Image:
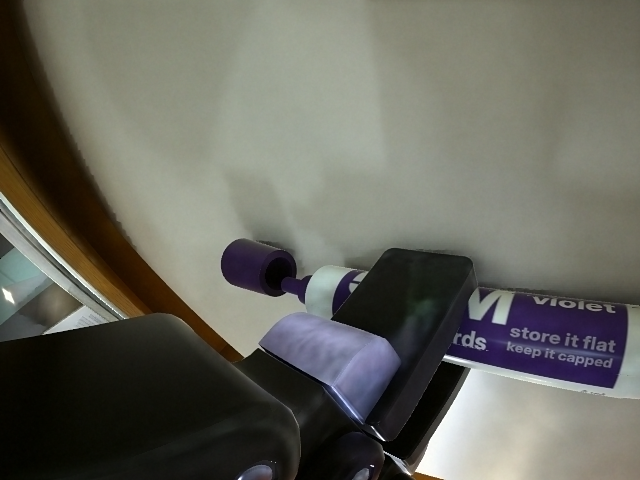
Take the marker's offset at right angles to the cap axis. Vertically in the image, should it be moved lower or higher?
Higher

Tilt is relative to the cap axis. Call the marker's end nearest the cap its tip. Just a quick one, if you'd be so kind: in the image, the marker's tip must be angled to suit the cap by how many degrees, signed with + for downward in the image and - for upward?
-2°

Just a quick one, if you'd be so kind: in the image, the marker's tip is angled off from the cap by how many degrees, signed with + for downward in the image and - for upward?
+2°
